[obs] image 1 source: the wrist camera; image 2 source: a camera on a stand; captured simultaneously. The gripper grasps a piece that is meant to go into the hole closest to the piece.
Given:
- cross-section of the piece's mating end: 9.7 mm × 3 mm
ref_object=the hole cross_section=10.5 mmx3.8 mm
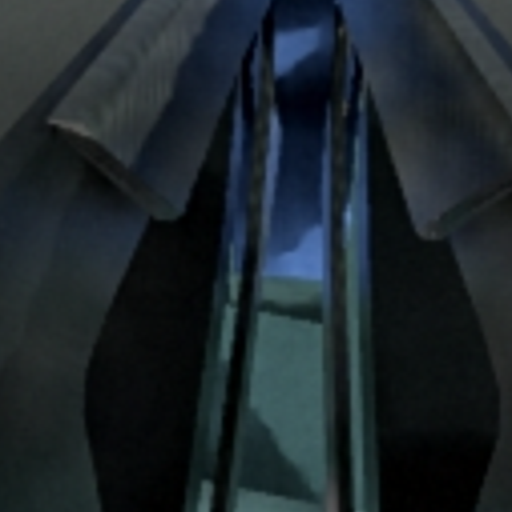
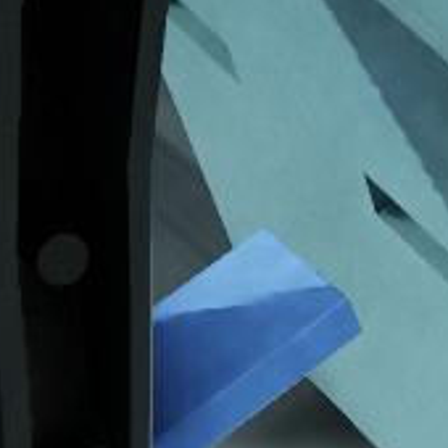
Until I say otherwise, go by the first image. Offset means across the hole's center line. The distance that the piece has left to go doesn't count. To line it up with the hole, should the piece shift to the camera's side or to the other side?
the other side
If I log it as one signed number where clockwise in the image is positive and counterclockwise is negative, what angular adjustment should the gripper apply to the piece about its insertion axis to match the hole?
10.5°
